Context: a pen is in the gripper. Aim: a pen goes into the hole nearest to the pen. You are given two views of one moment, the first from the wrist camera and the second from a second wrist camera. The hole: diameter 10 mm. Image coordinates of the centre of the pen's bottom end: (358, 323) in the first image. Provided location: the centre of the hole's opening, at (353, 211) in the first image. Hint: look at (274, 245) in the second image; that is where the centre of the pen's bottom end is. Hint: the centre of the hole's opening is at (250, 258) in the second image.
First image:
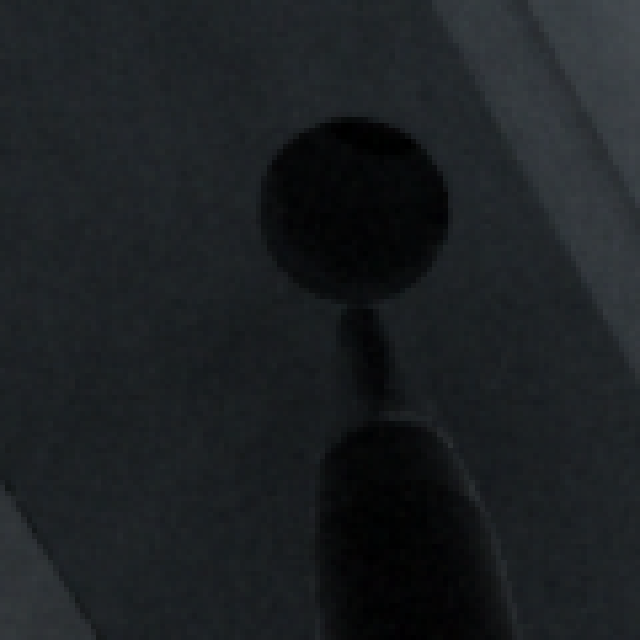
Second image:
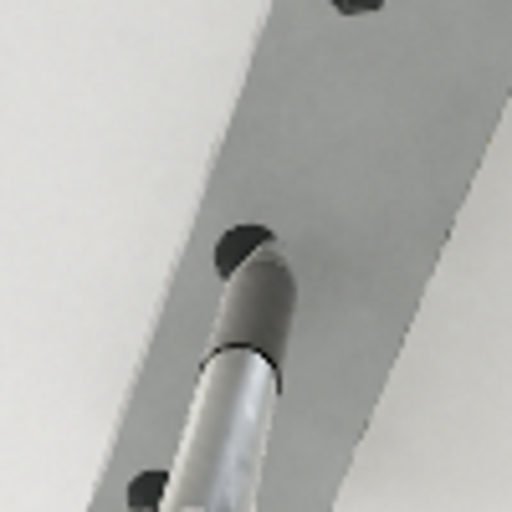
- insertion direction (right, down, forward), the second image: [0.04, -0.55, 0.83]
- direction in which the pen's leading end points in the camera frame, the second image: [0.01, -0.38, 0.92]
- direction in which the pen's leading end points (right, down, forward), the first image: [-0.18, -0.42, 0.89]
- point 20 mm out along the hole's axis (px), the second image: (236, 321)
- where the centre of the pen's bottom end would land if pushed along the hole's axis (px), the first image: (362, 305)
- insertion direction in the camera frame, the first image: [-0.06, -0.28, 0.96]
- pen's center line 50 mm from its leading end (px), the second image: (250, 340)
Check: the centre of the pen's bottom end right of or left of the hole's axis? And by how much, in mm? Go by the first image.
right, 0.3 mm
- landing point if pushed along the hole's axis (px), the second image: (276, 234)
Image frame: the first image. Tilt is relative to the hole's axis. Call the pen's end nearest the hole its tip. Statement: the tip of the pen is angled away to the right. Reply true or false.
false
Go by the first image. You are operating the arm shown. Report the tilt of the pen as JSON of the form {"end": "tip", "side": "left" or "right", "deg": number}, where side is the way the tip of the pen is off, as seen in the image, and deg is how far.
{"end": "tip", "side": "left", "deg": 7}
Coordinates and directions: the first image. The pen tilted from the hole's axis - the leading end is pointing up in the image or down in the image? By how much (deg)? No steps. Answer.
up, 9°
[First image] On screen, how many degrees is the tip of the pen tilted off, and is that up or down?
9°, up
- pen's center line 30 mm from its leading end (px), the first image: (408, 586)
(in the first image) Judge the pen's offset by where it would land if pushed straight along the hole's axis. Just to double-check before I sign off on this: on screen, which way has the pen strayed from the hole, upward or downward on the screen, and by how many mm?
Downward, 5.1 mm
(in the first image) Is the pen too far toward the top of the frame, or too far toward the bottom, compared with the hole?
Too far toward the bottom
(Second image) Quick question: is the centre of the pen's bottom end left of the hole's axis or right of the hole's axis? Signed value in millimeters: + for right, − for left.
2.7
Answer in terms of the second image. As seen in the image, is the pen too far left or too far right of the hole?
Too far right
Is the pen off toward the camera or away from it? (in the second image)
toward
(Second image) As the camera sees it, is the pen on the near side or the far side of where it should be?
the near side
